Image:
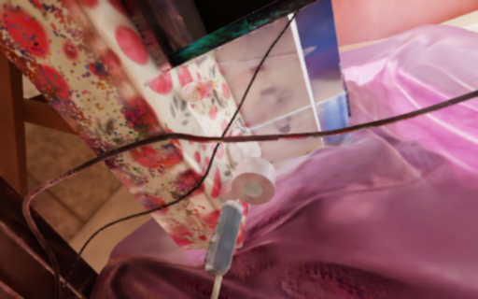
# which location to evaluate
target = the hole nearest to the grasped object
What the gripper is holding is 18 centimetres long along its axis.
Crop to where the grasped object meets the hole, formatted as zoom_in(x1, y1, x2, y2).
zoom_in(170, 150, 310, 290)
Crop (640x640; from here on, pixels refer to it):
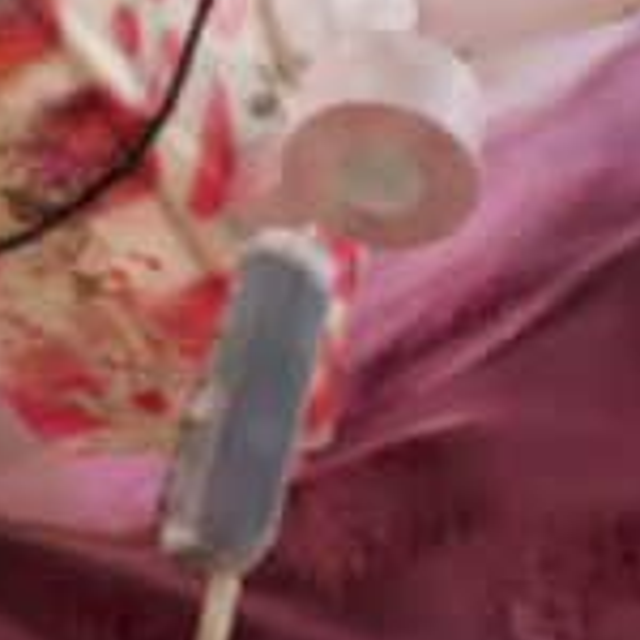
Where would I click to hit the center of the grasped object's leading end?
(293, 248)
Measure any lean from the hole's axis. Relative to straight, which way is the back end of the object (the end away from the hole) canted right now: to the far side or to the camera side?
Far side
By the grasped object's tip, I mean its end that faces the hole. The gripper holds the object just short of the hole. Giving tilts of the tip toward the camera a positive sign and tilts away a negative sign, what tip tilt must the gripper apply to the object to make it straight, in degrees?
-9.6°
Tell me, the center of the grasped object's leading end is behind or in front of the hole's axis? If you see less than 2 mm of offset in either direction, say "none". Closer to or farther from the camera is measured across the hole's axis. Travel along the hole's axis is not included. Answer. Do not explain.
in front
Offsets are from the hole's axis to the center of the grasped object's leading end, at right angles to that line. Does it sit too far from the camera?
No.
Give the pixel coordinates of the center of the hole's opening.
(376, 180)
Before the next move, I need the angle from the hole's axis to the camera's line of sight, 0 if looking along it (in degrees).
44.2°
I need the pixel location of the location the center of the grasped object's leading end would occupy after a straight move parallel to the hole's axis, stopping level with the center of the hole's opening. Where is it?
(321, 147)
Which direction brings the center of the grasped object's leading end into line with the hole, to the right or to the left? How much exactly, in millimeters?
right, 15.5 mm
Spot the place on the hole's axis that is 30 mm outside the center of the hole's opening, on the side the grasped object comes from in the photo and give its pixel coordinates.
(359, 271)
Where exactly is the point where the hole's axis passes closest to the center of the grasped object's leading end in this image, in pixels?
(356, 284)
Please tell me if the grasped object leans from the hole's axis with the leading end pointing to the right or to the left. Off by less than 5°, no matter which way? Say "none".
none
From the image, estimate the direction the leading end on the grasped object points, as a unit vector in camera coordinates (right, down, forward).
[0.21, -0.66, 0.72]
